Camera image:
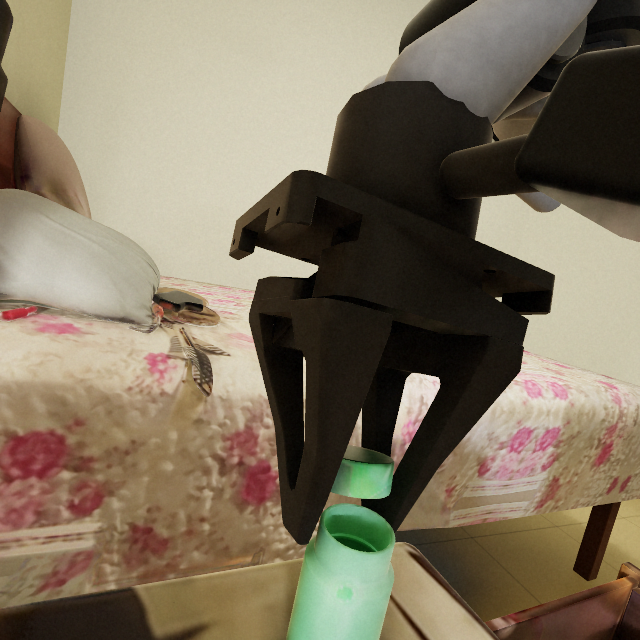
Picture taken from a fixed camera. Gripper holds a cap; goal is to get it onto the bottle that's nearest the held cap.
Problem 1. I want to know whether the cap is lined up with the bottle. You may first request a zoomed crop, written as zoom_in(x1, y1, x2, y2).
zoom_in(260, 420, 420, 580)
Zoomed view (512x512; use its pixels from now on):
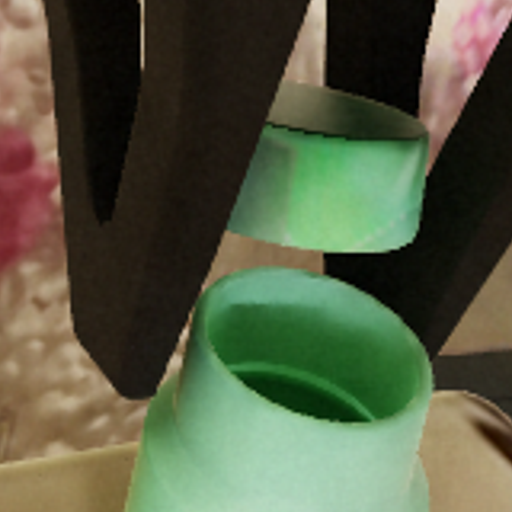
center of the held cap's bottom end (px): (279, 206)
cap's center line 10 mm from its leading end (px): (293, 111)
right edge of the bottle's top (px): (435, 379)
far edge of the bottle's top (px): (325, 271)
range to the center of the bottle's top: 14.5 cm
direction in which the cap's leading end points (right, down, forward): [-0.17, 0.98, -0.14]
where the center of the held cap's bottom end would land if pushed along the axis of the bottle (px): (263, 275)

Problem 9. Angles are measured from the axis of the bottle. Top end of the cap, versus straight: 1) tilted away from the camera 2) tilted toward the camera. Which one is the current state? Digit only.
1

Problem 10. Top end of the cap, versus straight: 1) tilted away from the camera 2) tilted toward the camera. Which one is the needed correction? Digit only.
2

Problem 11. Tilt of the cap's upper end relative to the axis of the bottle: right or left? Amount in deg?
5° left

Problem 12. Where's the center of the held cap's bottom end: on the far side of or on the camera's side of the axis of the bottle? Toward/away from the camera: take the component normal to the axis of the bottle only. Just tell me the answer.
far side
